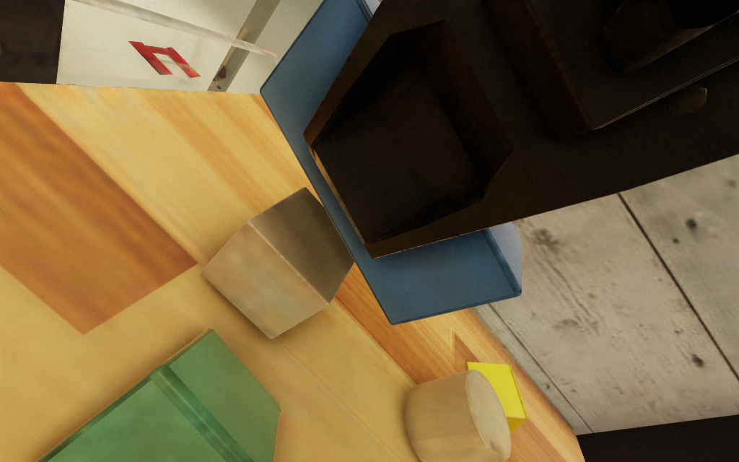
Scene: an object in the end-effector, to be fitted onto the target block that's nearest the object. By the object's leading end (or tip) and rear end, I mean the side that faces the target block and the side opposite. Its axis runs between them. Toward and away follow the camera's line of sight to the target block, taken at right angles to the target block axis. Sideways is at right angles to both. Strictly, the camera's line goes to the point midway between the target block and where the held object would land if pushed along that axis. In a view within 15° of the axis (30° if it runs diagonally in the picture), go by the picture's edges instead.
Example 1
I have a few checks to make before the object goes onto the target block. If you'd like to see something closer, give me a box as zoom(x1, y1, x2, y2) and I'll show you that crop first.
zoom(170, 20, 510, 360)
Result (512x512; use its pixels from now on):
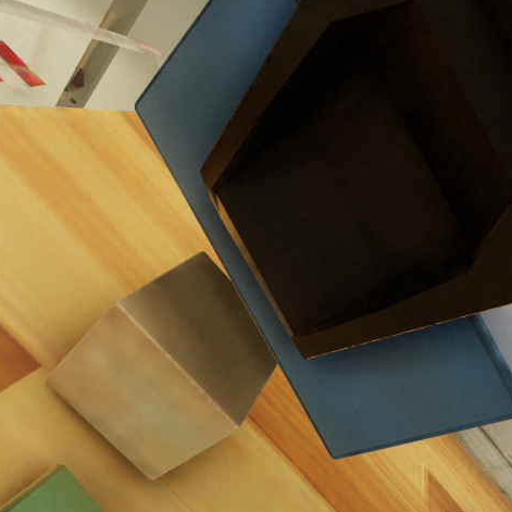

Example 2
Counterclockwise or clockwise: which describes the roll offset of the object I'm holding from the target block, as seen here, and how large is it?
Clockwise, 13°.

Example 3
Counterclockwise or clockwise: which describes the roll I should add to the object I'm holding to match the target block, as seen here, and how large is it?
Counterclockwise, 13°.

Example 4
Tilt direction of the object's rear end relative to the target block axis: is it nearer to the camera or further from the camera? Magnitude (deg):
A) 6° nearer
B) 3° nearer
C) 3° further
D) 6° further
A

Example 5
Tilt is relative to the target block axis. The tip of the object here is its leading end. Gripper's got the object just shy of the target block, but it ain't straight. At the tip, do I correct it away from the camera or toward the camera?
Toward

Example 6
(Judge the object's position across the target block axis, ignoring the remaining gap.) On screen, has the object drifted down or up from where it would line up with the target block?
Up

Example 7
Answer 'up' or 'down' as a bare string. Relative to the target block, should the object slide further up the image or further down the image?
down
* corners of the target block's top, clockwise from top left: [112, 300], [203, 247], [291, 345], [241, 432]
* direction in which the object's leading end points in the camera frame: [-0.73, 0.39, 0.56]
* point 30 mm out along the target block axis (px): [334, 233]
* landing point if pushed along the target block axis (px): [219, 320]
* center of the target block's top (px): [220, 327]

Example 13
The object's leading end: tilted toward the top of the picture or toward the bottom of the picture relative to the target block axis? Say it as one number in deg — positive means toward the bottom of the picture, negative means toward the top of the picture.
-6

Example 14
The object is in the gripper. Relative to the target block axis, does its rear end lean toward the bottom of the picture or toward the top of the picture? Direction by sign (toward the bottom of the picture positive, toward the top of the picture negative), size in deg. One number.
6

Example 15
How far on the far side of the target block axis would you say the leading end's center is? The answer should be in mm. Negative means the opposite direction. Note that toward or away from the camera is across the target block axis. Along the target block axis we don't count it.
1.2
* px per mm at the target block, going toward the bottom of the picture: 5.1
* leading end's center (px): [281, 268]
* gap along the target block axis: 18.0 mm
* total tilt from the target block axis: 8°
